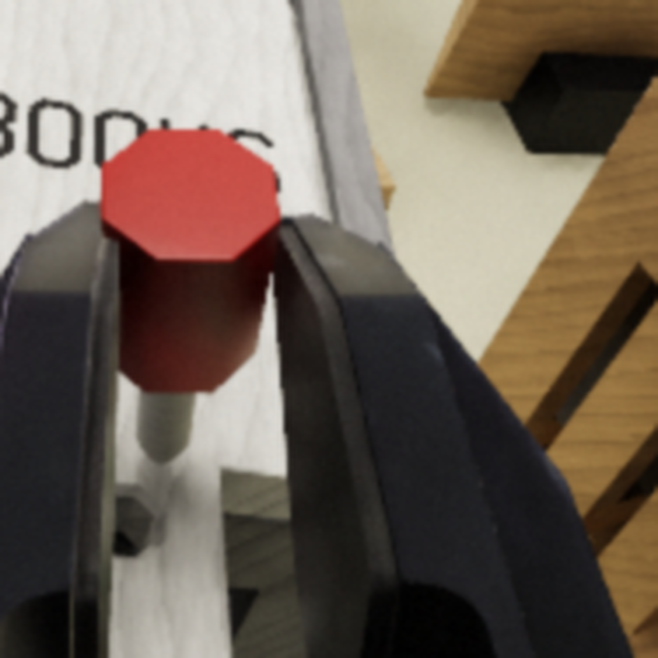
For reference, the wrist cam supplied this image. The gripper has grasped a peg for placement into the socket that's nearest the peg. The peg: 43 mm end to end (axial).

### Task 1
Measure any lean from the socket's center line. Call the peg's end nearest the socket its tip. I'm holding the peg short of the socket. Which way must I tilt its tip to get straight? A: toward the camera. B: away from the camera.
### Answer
A

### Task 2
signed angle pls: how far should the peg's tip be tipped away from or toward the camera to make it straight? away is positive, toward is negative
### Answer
-7.0°

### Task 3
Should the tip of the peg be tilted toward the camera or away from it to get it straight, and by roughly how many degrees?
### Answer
Toward the camera, 7.0°

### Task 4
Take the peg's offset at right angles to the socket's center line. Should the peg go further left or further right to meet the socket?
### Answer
left

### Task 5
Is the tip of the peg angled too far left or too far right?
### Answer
Too far right

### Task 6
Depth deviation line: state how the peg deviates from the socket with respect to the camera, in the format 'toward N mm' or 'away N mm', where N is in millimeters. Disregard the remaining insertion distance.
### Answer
away 7.5 mm

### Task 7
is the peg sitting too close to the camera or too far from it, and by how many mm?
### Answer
too far from the camera, 7.5 mm
